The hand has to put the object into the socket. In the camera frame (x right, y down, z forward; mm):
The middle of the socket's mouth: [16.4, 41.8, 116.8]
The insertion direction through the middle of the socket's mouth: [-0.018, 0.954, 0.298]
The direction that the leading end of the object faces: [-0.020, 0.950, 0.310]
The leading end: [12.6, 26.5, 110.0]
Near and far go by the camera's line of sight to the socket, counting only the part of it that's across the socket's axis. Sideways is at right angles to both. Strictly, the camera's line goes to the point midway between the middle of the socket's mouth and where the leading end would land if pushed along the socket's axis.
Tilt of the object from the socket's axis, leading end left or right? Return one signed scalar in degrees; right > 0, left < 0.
0

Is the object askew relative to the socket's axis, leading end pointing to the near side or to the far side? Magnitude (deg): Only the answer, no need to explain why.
far side, 1 deg

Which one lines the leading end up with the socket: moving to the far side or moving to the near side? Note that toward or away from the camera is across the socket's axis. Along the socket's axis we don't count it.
far side

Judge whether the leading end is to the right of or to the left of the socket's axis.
left
